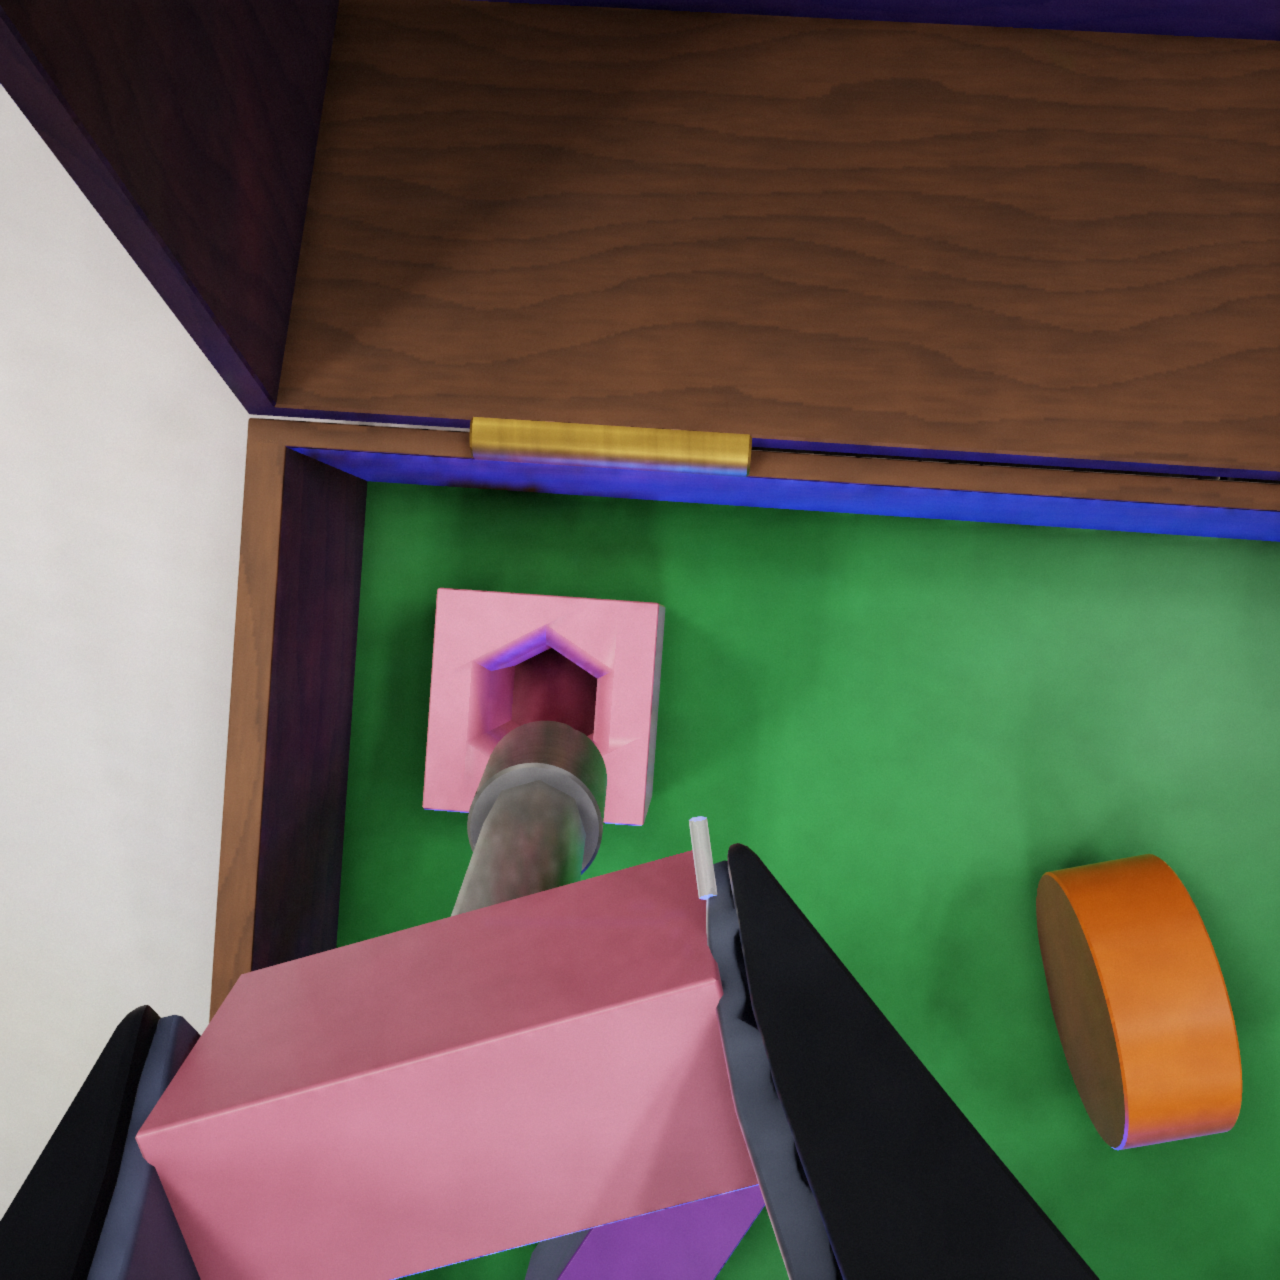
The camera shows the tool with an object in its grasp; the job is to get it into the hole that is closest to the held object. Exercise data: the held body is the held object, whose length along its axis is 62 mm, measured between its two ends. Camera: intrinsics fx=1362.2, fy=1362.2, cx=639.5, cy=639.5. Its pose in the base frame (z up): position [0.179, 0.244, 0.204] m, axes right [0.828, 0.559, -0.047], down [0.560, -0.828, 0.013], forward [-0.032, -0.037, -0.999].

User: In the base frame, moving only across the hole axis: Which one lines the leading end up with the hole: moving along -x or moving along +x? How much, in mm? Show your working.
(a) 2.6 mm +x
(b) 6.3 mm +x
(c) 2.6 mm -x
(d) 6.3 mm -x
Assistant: Move right ≈ -4.3 mm, along [0.83, 0.56, 0.00]
Move toward the bottom of the picture ≈ -4.8 mm, along [0.56, -0.83, 0.00]
x: -4.3 × 0.83 + -4.8 × 0.56 = -6.3 mm
Answer: d
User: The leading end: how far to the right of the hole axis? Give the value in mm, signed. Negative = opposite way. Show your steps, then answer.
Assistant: Leading end at [546, 778], hole at [540, 707]
Gap along the axis ≈ 30.3 mm
Pushed straight in, it lands at [576, 748]
Its miss has a component of 36.7 px right
Scale that way ≈ 8.57 px/mm
Offset = 36.7 / 8.57 = 4.3 mm
Answer: 4.3
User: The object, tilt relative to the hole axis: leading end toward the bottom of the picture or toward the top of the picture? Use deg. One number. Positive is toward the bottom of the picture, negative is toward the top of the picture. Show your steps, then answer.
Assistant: Leading end at [546, 778]
50 mm back along its center line: [484, 1040]
If it were straight, that would be at [445, 878]
The difference has a component of 165.1 px toward the bottom of the picture
At about 17.31 px/mm, that's 165.1 / 17.31 = 9.5 mm
Its back end leans asin(9.5 / 50) = 11° that way, so its leading end points toward the top of the picture
Answer: -11
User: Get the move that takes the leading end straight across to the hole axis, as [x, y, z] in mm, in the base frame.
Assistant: [-6.2, 1.6, 0.0]
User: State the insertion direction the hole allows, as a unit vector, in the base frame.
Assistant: [0.00, 0.00, -1.00]
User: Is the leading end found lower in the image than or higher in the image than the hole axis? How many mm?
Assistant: Lower, 4.8 mm
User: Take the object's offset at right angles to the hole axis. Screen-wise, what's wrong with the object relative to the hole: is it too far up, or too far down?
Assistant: It's too far down on the screen.
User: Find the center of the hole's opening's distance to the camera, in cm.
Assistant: 15.9 cm
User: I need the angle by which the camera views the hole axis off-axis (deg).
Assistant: 8 degrees
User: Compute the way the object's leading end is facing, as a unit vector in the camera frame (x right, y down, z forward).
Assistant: [0.00, -0.20, 0.98]
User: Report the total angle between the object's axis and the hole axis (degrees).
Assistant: 11 degrees
